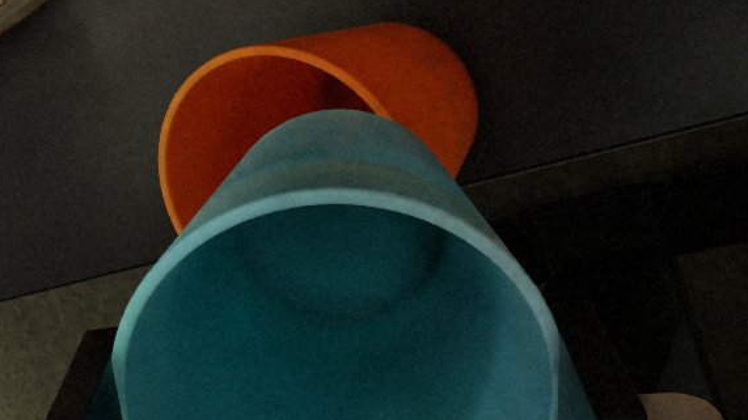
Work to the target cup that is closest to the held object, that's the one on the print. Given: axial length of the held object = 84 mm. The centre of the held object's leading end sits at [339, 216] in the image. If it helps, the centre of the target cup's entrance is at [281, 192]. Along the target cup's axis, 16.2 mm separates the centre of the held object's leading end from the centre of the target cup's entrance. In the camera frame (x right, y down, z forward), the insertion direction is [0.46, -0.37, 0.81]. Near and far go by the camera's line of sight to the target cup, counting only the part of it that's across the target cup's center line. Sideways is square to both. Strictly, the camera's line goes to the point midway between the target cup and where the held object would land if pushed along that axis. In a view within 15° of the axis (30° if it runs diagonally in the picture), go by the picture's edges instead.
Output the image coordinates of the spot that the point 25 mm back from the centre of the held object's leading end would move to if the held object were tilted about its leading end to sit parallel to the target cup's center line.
[293, 256]
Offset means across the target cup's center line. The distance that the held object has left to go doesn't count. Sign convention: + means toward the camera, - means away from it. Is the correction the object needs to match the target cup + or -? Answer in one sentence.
The correction is -.
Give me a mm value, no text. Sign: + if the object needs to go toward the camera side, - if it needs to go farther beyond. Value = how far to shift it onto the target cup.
-20
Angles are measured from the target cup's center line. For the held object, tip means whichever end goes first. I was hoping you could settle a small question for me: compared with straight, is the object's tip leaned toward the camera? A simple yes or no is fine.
No
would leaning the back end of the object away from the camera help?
yes
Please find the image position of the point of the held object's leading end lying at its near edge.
[422, 139]
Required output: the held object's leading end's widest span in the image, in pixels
227
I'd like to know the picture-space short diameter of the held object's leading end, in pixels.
208
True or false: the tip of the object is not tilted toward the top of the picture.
False
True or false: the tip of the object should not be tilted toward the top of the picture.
True
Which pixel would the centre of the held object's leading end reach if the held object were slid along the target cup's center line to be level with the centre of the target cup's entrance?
[365, 194]
